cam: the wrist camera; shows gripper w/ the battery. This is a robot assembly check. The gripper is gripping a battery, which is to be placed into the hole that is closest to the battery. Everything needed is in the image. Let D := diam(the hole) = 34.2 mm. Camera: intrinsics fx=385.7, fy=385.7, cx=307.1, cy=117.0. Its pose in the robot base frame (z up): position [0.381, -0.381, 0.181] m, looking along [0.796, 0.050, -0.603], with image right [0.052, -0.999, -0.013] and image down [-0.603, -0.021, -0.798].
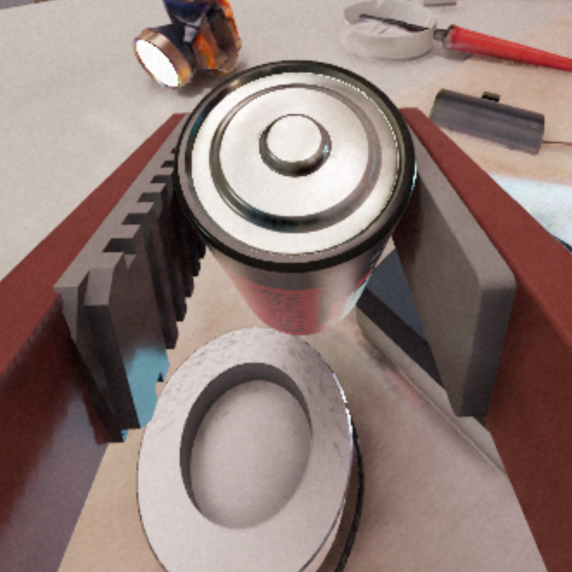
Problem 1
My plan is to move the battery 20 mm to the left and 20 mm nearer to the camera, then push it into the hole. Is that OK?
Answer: Not yet. Swing the battery's rear end 3 degrees to the right and 17 degrees further from the camera, pivoting on its leading end. Then make that move, and push it straight in.
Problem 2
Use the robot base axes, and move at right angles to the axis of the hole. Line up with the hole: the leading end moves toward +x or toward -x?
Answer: -x
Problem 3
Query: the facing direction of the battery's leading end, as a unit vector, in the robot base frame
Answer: [0.30, 0.02, -0.95]
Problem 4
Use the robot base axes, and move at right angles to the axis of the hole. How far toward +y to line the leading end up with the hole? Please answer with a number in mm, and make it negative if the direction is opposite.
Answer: 14
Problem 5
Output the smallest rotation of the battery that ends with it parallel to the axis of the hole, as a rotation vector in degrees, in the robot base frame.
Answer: [-1, 17, 0]
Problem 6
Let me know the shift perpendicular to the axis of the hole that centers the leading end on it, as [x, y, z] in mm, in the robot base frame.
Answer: [-25.3, 13.7, 0.0]
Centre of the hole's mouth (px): (246, 434)
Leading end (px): (301, 264)
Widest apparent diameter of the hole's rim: 169 px
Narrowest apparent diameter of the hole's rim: 129 px
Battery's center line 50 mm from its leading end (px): (296, 171)
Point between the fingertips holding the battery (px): (297, 159)
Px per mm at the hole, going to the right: 4.0
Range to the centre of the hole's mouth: 13.2 cm
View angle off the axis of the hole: 16 degrees
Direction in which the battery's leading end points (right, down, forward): [0.00, 0.58, 0.81]
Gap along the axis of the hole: 39 mm
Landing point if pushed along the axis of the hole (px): (304, 335)
